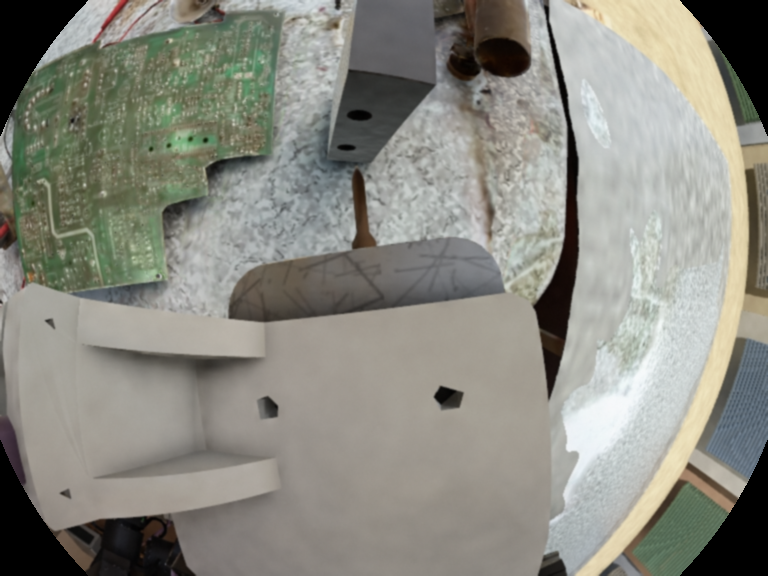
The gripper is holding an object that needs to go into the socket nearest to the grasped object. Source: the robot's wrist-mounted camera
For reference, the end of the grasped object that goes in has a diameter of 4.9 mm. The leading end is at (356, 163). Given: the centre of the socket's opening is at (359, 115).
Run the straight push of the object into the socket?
Not yet. Swing the object's tail end 8° left, pivoting on its leading end. Then slide it straight in.
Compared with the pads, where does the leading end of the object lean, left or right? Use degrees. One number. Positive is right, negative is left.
2
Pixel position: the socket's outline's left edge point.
(346, 115)
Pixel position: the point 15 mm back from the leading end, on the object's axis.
(359, 199)
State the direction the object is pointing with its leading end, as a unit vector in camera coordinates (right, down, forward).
[-0.10, -0.98, -0.14]
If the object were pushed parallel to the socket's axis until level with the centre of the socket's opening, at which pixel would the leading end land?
(359, 115)
